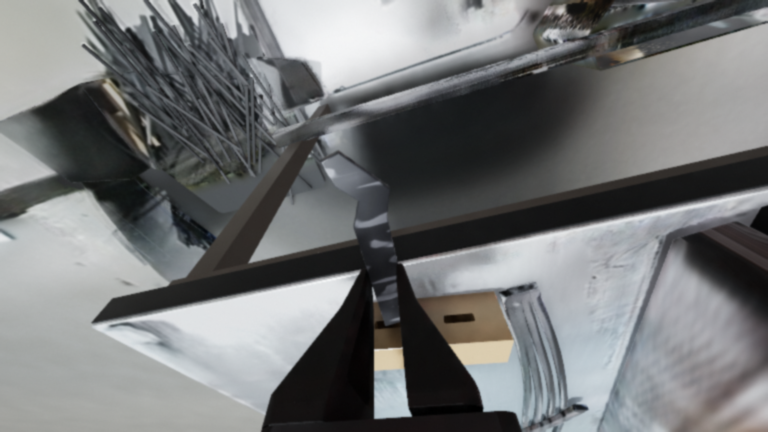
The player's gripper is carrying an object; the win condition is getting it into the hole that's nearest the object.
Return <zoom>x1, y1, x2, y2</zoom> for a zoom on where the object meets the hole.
<zoom>360, 250, 460, 350</zoom>
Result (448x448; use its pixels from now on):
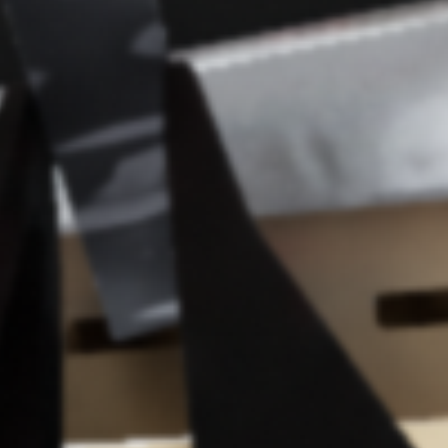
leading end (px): (167, 317)
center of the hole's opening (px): (130, 332)
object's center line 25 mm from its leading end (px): (142, 224)
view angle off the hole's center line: 30 degrees
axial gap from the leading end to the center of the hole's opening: 0.8 mm
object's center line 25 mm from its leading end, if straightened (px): (144, 223)
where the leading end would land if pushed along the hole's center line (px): (168, 320)
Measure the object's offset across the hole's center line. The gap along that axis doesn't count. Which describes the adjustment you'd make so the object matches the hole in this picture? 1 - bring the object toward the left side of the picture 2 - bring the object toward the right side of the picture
1
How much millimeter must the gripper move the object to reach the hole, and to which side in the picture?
6.1 mm to the left
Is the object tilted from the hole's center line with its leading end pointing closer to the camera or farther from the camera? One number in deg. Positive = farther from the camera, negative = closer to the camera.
0
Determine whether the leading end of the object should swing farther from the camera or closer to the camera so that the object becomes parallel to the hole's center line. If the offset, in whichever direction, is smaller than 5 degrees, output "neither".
neither
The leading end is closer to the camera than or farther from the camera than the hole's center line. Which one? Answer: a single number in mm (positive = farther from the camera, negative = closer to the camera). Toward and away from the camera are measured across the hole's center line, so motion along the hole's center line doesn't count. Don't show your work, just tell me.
+0.1
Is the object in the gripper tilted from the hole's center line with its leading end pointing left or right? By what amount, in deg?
1 degree right
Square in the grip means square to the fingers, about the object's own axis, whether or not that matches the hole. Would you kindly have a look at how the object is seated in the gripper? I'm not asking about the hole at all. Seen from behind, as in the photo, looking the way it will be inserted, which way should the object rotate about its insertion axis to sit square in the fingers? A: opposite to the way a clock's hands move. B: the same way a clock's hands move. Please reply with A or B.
B
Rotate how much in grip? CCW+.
-11°
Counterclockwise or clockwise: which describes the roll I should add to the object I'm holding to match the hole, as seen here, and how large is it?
Clockwise, 11°.
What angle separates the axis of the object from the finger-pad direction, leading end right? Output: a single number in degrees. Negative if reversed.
0
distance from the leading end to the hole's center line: 6.1 mm
